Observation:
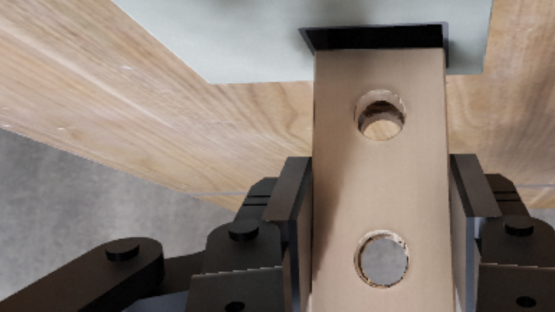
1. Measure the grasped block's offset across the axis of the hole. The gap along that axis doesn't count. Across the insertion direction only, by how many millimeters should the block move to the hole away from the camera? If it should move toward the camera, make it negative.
-6.5 mm

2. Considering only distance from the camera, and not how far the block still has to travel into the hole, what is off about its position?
It is too far from the camera
